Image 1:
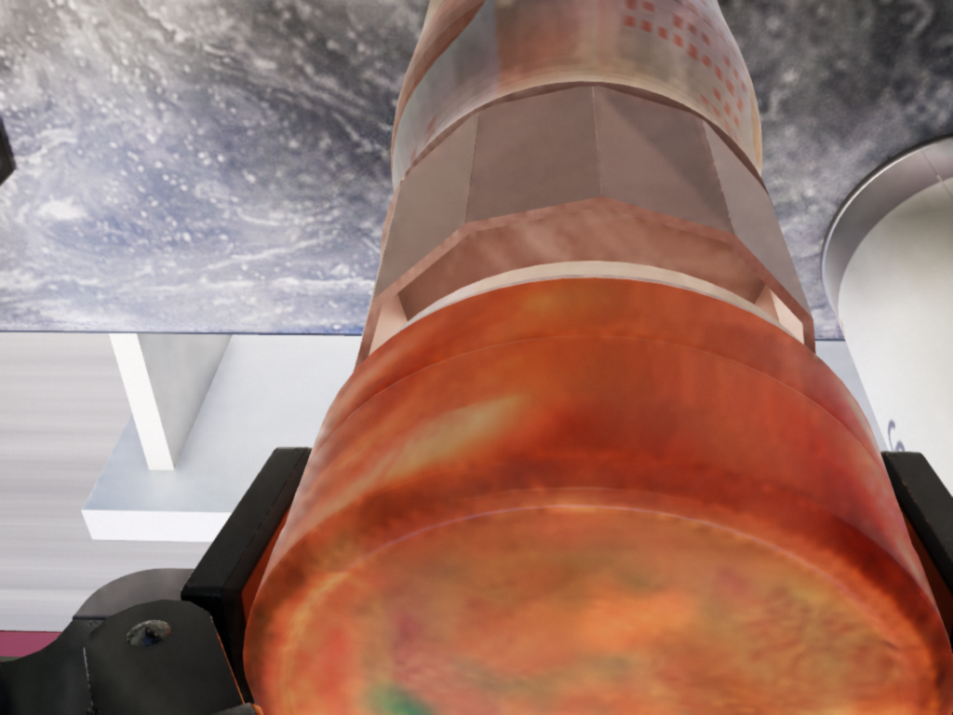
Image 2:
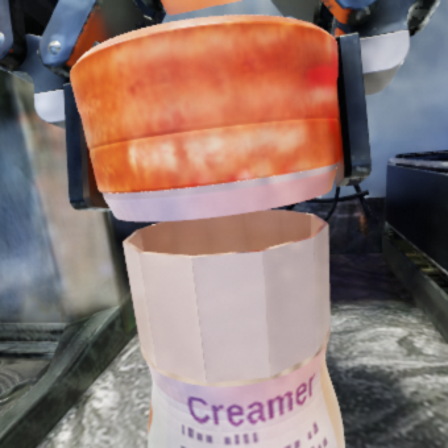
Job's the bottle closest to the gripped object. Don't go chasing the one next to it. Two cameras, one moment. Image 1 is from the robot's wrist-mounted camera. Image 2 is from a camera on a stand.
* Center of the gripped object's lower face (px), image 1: [589, 474]
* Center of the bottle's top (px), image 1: [582, 408]
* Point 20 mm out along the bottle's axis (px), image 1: [586, 512]
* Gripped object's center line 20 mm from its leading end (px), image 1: [588, 592]
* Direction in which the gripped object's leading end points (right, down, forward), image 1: [0.09, -0.60, 0.79]
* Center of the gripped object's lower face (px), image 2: [223, 197]
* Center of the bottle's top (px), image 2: [226, 227]
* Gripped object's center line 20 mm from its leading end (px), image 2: [215, 131]
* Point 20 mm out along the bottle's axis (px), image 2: [220, 165]
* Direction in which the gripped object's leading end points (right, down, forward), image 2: [0.12, 0.96, 0.24]
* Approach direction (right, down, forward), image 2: [0.08, 0.97, 0.24]
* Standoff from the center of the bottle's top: 10 mm
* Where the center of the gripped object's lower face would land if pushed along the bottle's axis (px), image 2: [226, 229]
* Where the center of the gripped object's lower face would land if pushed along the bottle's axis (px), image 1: [587, 424]
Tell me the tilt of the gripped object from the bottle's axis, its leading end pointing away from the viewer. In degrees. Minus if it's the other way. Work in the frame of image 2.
0
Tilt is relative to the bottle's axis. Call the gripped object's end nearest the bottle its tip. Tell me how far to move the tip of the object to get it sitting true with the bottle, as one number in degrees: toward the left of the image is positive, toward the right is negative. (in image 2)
2°
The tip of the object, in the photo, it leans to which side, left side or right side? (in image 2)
right
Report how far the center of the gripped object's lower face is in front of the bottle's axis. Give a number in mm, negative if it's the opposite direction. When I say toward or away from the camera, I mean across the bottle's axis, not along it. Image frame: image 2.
+3
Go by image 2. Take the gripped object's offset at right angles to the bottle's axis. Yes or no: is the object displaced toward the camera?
Yes
